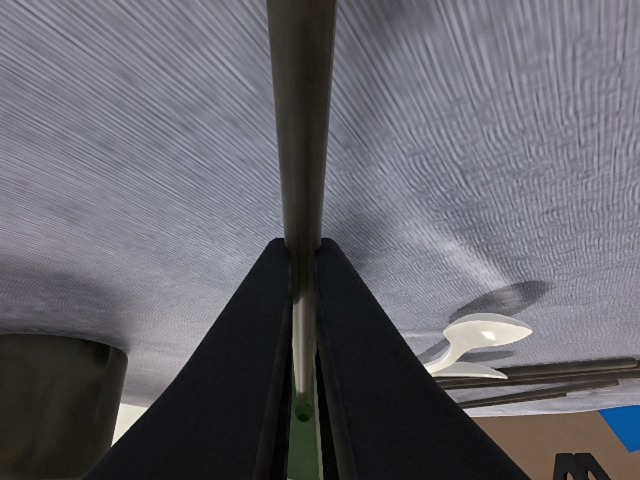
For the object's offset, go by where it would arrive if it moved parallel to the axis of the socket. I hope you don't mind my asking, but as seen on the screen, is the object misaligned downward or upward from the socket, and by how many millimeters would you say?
Upward, 4.3 mm
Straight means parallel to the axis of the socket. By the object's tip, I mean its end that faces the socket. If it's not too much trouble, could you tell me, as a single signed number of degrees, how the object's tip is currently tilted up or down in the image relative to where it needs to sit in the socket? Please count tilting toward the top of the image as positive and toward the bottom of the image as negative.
-6°
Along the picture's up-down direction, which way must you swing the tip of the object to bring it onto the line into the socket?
Upward
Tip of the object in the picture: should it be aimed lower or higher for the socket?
higher
